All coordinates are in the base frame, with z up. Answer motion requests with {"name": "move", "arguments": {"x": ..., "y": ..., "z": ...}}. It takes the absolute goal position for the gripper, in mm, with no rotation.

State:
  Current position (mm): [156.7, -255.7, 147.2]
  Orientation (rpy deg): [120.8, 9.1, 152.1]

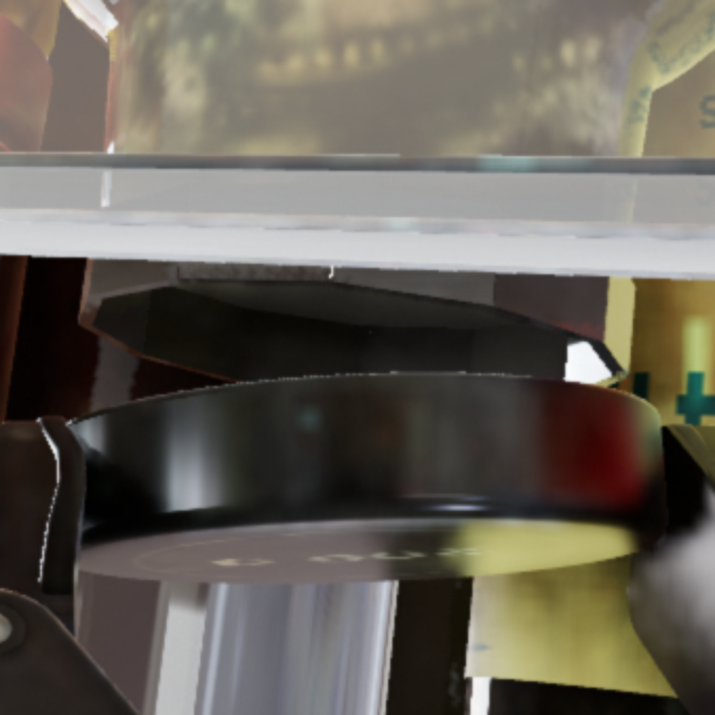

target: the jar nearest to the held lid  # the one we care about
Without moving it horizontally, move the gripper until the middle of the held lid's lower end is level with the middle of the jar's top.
{"name": "move", "arguments": {"x": 156.7, "y": -255.7, "z": 139.8}}
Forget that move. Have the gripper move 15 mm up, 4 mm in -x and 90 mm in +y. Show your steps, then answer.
Now at [156.7, -255.7, 147.2]
Move by [-4.0, 90.0, 15.0]
x: 156.7 - 4.0 = 152.7
y: -255.7 + 90.0 = -165.7
z: 147.2 + 15.0 = 162.2
Final answer: {"name": "move", "arguments": {"x": 152.7, "y": -165.7, "z": 162.2}}
